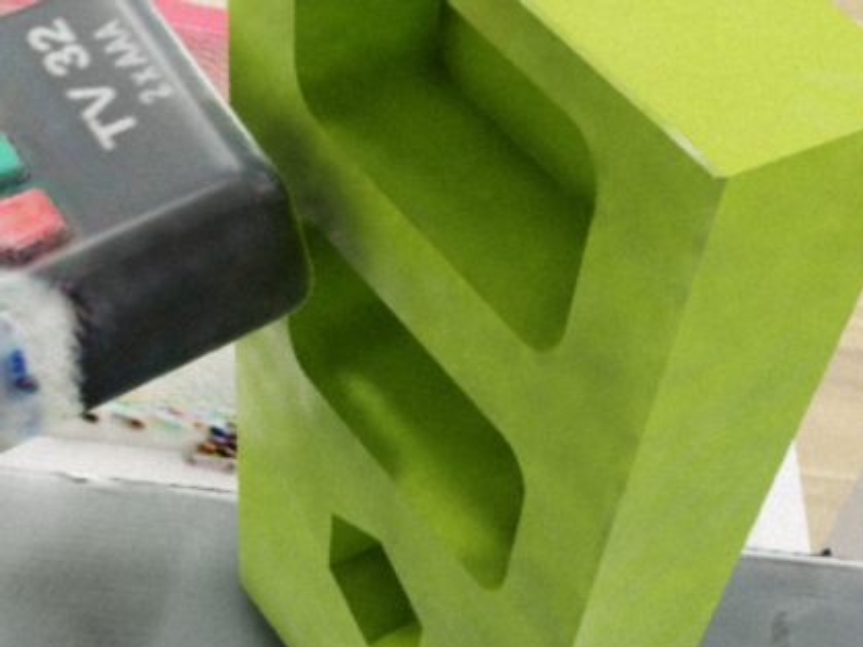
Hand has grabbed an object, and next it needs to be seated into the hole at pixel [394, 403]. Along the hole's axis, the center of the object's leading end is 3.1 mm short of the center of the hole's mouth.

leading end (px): (230,131)
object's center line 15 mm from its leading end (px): (113,181)
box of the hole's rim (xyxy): [287, 197, 532, 608]
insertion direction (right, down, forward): [0.74, -0.39, 0.55]
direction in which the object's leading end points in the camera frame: [0.82, -0.48, 0.32]
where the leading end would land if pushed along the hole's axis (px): (254,125)
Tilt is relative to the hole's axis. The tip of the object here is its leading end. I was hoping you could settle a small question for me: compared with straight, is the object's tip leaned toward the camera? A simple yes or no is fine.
Yes
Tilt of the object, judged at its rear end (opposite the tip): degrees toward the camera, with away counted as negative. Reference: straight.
-13°
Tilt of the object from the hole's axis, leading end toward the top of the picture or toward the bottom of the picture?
up
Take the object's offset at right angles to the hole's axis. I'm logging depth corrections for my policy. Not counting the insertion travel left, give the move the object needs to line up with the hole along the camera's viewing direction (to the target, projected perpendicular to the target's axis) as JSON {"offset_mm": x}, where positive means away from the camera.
{"offset_mm": -10}
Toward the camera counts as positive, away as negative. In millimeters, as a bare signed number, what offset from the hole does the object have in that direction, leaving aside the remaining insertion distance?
-10
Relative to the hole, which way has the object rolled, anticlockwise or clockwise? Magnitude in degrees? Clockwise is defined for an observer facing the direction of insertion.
1° clockwise
